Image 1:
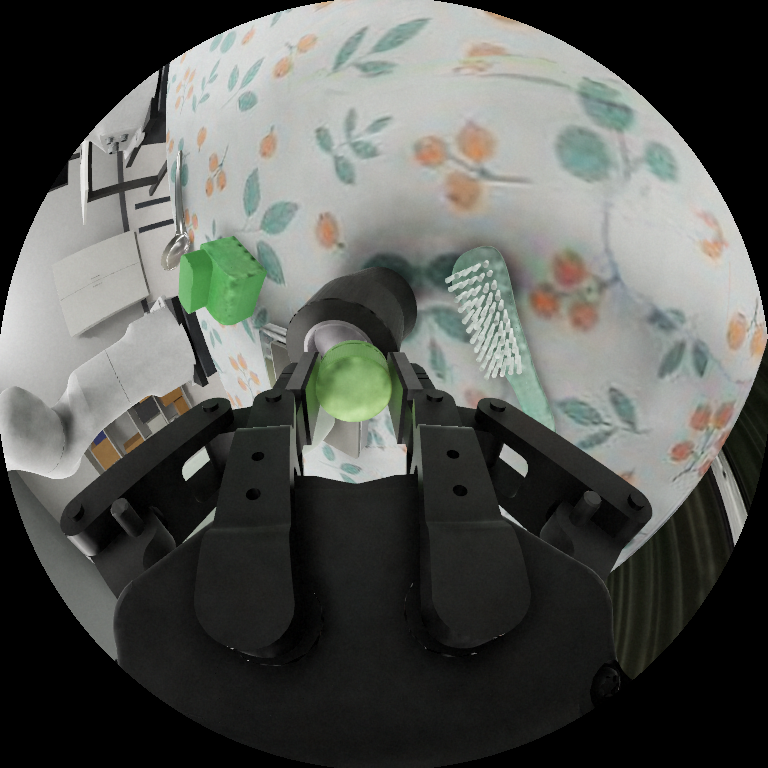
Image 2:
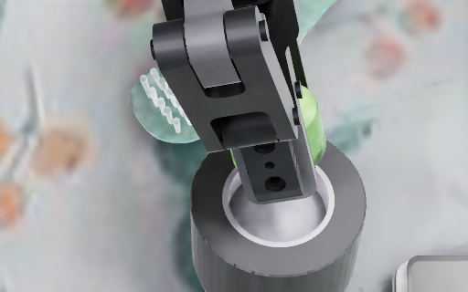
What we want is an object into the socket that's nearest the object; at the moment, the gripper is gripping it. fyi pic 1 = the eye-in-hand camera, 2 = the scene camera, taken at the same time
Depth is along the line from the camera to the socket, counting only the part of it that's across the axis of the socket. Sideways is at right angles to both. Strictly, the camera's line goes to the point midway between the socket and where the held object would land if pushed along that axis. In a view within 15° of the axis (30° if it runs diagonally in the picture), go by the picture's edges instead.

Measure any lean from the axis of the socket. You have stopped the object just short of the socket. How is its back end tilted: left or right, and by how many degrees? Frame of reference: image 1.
Right, 9°
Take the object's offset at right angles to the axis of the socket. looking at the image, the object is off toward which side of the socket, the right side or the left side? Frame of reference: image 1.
the right side
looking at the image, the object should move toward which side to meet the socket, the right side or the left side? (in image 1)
the left side
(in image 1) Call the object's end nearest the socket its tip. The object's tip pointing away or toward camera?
away
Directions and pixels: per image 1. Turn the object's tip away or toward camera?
toward
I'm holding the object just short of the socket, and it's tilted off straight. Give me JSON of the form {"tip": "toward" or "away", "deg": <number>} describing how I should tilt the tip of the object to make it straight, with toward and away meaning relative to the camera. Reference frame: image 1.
{"tip": "toward", "deg": 16}
